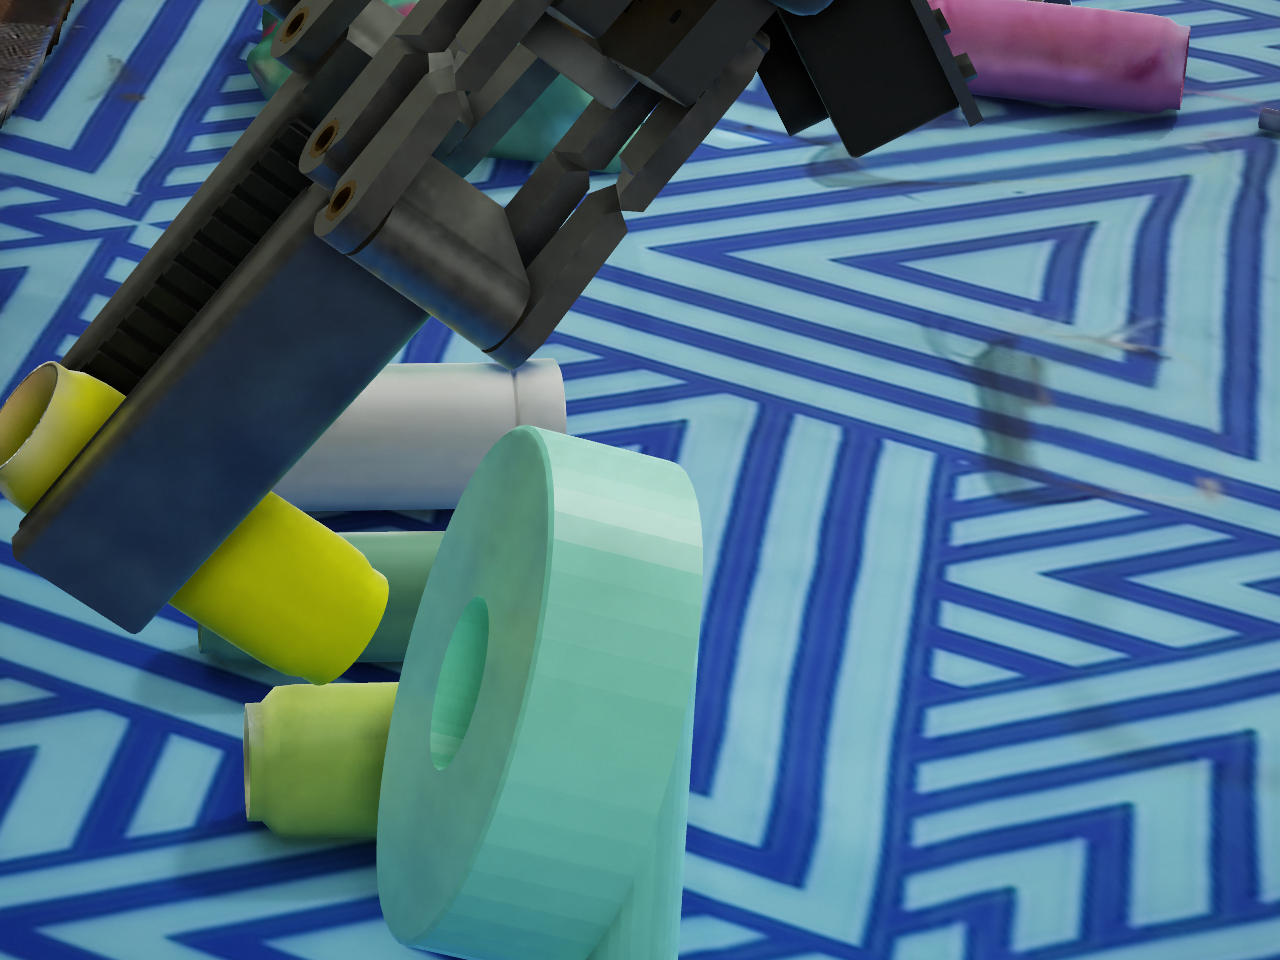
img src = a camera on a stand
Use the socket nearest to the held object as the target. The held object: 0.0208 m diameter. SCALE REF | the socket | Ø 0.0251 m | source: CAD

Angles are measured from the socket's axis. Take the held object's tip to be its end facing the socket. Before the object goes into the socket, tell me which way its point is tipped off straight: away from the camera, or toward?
Away

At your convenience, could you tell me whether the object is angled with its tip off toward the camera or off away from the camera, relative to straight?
Away

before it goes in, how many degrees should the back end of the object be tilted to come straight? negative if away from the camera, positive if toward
-11°

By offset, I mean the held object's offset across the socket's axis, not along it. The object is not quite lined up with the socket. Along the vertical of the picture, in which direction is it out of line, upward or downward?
Upward

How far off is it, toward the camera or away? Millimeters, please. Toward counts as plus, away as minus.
-4.5 mm

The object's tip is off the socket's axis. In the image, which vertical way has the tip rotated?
Down

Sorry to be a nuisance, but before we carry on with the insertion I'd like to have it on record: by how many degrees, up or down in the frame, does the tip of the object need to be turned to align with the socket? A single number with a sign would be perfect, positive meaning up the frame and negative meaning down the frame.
+18°
